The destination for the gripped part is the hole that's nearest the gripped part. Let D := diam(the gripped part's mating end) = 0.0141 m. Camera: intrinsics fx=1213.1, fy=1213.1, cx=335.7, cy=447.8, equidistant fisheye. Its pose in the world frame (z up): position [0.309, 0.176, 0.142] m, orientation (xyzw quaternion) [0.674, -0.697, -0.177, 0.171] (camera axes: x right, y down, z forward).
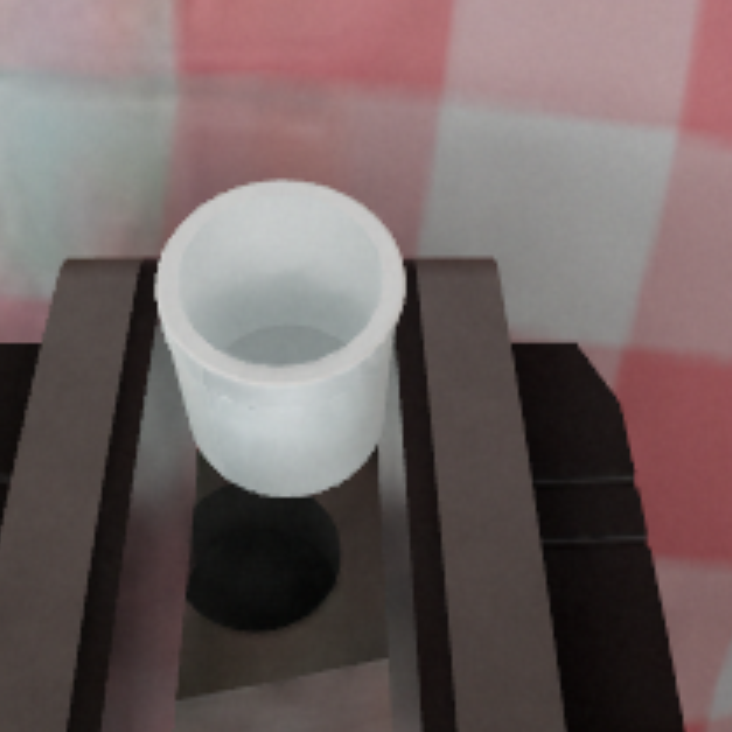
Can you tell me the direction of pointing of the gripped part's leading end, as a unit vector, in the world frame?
[-0.81, 0.04, -0.59]

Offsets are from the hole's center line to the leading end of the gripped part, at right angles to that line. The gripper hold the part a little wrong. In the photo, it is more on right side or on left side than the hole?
Right side

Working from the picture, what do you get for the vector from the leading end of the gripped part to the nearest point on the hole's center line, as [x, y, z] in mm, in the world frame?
[1.1, 3.8, -1.7]

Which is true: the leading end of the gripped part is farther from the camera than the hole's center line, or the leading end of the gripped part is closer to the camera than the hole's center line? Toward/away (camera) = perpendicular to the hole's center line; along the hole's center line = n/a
Closer

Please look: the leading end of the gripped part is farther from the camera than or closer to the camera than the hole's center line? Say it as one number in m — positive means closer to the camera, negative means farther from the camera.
+0.0024

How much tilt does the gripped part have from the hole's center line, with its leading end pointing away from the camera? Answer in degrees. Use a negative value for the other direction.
+5
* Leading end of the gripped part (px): [287, 412]
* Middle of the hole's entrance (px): [256, 553]
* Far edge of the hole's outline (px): [249, 480]
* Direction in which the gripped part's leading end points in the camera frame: [-0.01, 0.43, 0.90]
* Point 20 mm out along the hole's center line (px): [241, 441]
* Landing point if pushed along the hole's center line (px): [298, 573]
